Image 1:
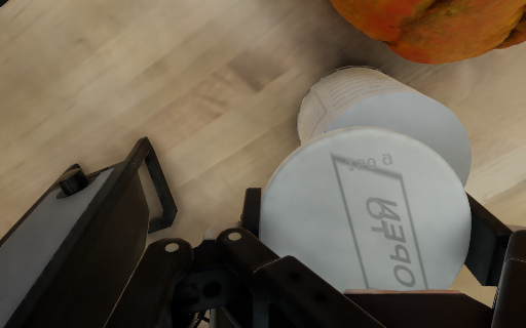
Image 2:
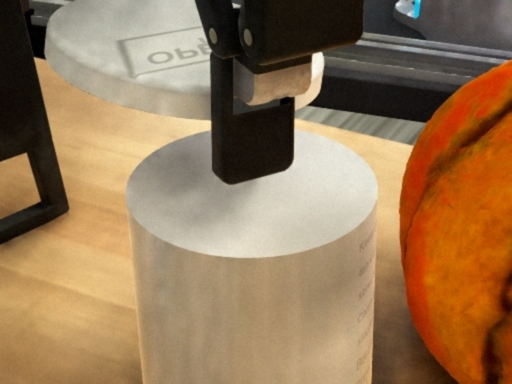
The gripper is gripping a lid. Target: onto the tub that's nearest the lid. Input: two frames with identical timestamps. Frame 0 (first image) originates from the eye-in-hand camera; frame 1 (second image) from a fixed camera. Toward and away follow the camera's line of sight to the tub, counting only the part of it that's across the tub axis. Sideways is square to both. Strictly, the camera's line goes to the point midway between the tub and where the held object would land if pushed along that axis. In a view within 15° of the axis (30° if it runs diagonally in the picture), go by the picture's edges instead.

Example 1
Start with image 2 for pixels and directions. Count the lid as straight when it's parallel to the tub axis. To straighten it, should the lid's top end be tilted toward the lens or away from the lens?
Toward the lens, 5.4 degrees.
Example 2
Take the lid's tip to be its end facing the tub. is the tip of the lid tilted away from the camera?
no
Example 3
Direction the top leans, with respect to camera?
Away from the camera.
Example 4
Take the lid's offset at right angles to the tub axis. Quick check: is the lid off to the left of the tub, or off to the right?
It's off to the left.
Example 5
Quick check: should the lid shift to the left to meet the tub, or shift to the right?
It should shift to the right.
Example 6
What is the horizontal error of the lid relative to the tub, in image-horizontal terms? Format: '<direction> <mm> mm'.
left 18.0 mm
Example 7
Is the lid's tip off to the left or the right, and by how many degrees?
The left, 9.8°
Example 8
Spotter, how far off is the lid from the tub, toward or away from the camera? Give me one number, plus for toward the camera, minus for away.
-14.3 mm
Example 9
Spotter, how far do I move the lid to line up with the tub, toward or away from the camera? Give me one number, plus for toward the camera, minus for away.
+14.3 mm
